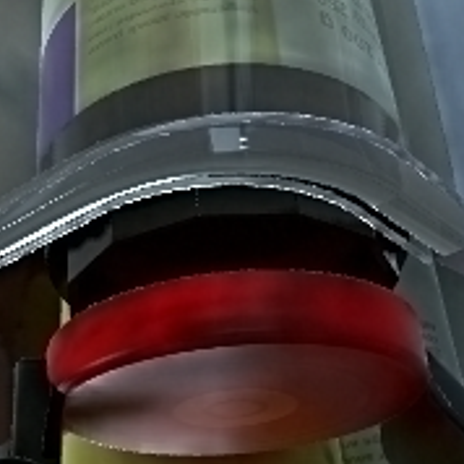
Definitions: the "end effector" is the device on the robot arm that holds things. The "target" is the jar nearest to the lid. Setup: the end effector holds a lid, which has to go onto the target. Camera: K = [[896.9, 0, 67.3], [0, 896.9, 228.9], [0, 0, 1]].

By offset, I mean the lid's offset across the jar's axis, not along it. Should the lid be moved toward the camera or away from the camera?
toward the camera
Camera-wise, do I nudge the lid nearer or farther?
nearer
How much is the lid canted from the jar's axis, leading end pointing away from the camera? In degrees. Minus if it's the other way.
-3
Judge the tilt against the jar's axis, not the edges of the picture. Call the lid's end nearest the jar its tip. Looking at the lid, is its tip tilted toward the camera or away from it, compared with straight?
toward
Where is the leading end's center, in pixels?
[227, 348]
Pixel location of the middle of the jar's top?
[227, 303]
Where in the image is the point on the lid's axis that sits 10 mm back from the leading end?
[234, 403]
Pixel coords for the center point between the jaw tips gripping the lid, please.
[212, 391]
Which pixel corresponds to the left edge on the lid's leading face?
[50, 365]
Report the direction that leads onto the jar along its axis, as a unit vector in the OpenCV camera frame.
[0.00, -0.85, 0.53]
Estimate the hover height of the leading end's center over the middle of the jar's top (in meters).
0.0065
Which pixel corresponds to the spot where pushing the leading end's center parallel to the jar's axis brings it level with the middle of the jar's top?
[224, 315]
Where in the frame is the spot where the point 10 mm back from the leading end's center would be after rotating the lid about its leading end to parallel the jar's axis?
[233, 402]
